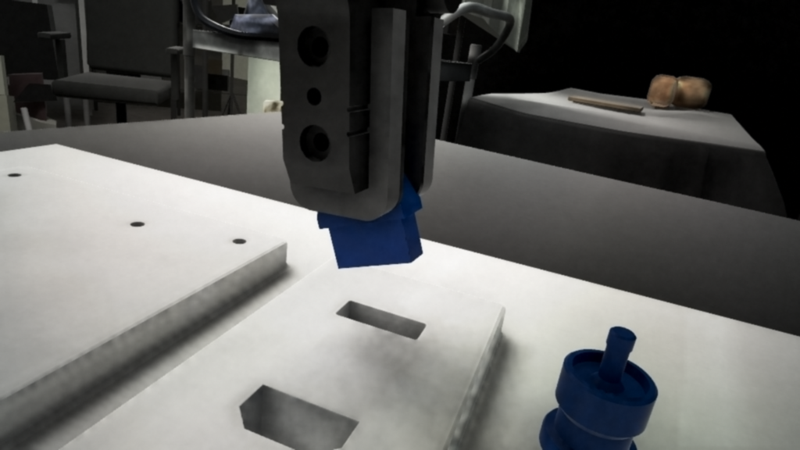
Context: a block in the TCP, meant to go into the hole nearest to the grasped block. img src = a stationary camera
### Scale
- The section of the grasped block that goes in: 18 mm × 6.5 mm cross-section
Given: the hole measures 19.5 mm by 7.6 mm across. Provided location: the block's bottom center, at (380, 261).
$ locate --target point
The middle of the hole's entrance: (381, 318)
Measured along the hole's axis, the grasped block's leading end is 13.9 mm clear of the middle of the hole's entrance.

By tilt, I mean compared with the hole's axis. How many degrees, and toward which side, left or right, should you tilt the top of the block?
19.7 degrees, right

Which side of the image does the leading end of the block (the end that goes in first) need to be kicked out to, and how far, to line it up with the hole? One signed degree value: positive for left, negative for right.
19.7°

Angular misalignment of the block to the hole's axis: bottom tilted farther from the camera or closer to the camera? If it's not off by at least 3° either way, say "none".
Closer

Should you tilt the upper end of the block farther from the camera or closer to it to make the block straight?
closer

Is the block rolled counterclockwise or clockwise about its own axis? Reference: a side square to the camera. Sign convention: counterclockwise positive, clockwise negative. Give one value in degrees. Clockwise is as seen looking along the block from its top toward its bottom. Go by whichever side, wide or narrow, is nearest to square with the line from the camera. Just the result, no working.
-31.0

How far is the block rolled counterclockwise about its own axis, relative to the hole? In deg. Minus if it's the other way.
-4.5

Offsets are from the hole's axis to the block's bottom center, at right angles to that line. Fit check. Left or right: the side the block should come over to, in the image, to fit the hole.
Right

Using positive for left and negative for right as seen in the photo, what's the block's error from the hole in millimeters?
+2.0 mm

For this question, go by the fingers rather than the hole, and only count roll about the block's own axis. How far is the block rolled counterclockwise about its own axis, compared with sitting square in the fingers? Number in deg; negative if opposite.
+0.8

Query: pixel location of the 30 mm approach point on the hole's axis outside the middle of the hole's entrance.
(398, 192)

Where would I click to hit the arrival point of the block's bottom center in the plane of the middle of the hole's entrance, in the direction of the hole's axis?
(372, 317)

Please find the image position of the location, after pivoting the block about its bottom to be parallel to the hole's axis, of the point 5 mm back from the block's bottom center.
(382, 239)
